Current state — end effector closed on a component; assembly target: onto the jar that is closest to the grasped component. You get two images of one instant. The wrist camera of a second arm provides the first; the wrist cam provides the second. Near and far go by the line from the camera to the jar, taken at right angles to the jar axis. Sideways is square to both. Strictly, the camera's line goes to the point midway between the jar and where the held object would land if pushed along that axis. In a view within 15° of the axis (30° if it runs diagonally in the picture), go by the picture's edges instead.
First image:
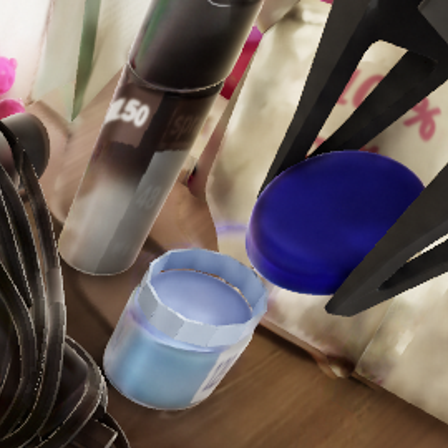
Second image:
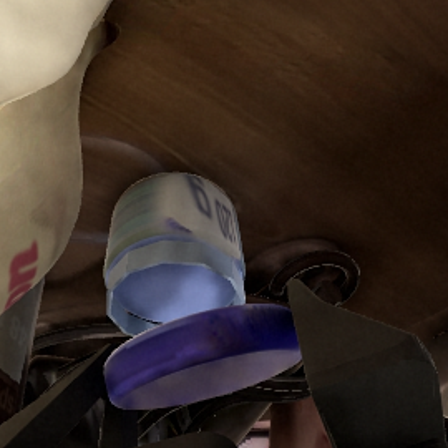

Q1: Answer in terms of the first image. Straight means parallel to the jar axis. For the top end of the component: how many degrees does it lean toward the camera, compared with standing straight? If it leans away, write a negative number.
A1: +18.8°
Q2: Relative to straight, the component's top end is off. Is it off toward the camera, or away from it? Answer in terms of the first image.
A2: toward
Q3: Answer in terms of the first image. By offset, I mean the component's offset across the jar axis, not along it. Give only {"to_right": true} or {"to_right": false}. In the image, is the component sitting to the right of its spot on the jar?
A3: {"to_right": true}
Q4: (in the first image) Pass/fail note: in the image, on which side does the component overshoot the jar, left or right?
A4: Right
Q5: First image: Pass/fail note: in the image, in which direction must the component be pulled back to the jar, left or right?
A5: Left
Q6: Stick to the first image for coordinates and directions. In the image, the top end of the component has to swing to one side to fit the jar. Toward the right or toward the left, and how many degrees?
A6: Toward the right, 10.8°
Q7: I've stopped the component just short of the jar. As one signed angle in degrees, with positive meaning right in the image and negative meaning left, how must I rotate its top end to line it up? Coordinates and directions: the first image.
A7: 10.8°
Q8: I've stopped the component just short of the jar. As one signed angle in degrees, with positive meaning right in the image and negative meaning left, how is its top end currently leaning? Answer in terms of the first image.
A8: -10.8°
